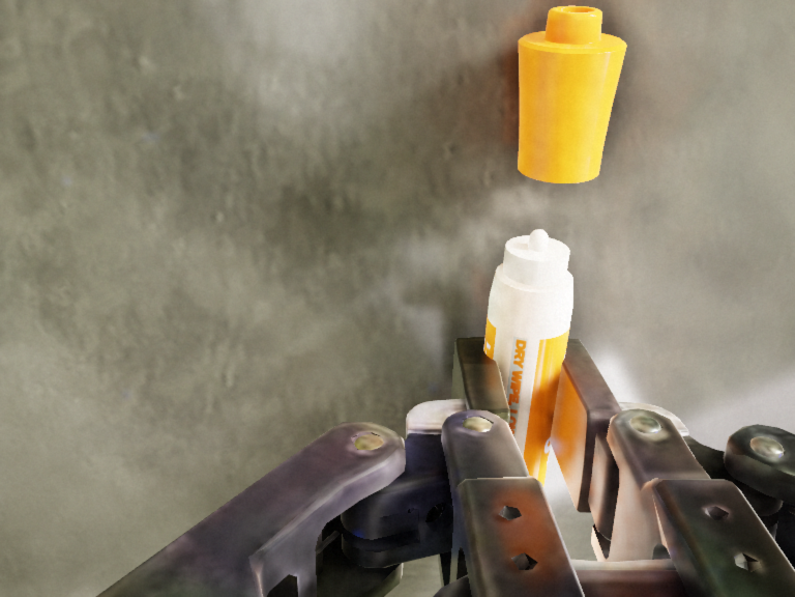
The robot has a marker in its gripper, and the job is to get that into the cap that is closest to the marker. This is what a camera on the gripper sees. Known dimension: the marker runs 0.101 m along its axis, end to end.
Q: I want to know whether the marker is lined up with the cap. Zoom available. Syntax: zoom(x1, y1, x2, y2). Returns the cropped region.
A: zoom(400, 20, 780, 400)
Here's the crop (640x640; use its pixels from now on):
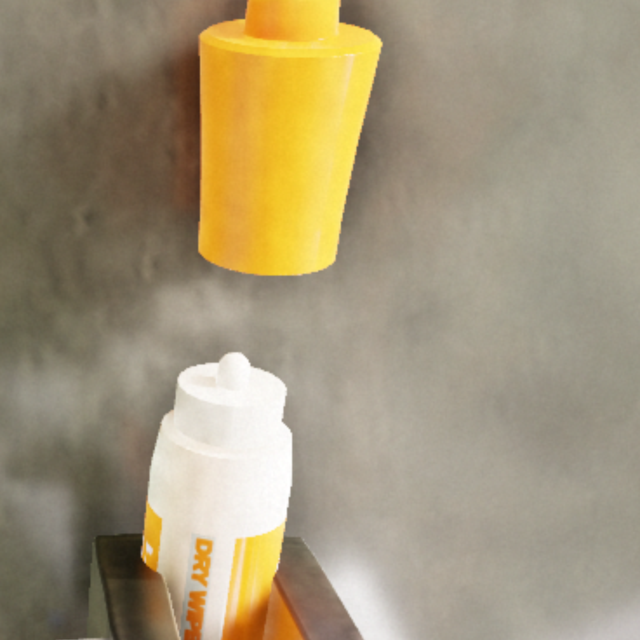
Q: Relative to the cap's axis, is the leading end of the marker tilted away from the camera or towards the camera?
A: Away
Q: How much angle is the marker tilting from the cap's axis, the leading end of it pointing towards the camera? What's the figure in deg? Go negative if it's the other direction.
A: -2
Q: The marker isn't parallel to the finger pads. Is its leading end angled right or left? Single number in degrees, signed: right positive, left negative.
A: 0
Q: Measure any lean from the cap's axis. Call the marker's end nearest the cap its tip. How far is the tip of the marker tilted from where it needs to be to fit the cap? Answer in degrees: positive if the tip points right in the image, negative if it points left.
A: +2°
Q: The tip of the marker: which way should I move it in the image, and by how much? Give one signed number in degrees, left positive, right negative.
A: 2°
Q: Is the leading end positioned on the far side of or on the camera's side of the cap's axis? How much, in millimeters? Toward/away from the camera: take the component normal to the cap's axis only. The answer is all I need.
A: Camera's side, 3.3 mm
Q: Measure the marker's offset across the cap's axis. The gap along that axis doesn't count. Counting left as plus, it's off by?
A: 2.2 mm
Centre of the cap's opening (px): (266, 251)
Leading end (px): (235, 353)
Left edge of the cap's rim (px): (204, 247)
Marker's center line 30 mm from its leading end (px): (207, 570)
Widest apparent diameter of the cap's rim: 124 px
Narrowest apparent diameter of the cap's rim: 41 px
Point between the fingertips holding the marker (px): (190, 599)
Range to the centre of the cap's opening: 14.7 cm
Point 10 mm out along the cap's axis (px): (257, 332)
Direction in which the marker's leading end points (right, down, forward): [0.03, -0.88, -0.47]
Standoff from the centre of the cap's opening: 11.5 mm
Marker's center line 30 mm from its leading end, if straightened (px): (214, 566)
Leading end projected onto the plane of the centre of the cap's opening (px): (245, 260)
